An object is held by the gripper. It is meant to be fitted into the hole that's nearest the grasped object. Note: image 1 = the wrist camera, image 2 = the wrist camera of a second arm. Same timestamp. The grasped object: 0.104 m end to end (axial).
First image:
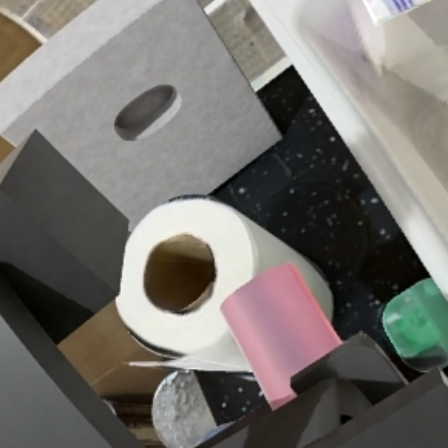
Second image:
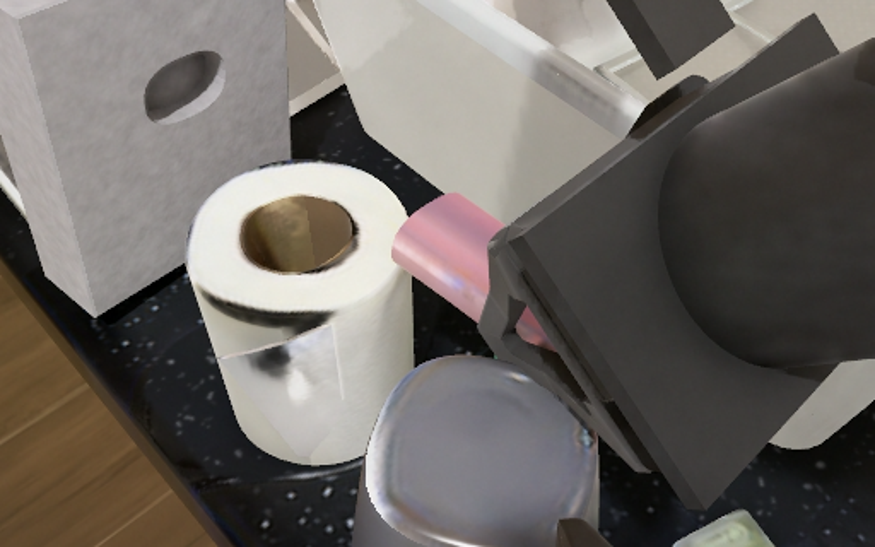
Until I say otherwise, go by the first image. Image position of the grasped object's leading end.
(258, 290)
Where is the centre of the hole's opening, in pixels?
(148, 113)
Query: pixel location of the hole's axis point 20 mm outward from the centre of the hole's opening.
(161, 136)
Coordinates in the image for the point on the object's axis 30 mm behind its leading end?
(295, 354)
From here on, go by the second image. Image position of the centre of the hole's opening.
(186, 87)
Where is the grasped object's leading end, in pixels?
(427, 227)
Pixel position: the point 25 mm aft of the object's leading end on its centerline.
(483, 267)
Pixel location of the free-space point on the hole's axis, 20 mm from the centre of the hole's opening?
(220, 109)
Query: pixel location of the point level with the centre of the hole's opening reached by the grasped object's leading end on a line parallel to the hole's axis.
(186, 76)
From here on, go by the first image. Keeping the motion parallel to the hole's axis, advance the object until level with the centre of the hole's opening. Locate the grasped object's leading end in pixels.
(144, 107)
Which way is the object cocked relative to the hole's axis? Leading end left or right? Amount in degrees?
Right, 4 degrees
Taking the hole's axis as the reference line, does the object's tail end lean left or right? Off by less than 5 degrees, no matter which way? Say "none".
none
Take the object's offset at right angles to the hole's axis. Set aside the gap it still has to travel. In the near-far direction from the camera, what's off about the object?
It's too near the camera.
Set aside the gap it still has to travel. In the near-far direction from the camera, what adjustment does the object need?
Move it farther from the camera.
